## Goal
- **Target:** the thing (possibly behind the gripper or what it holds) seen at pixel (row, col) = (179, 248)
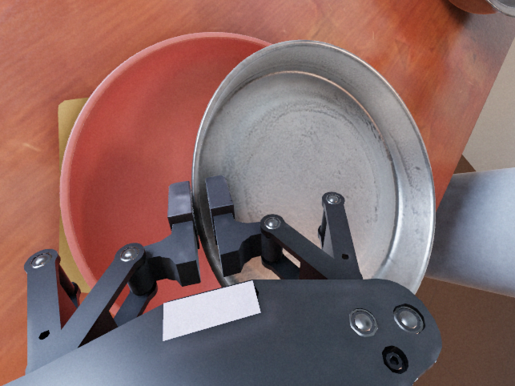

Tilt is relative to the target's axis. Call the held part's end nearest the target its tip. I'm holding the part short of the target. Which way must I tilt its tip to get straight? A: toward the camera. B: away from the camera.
B

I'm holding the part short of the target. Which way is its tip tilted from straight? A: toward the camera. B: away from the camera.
A

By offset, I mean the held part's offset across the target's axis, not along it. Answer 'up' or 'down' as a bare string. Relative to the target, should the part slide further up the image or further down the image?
up

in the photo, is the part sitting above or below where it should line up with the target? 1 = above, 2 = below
2

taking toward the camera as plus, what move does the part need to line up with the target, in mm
+34 mm
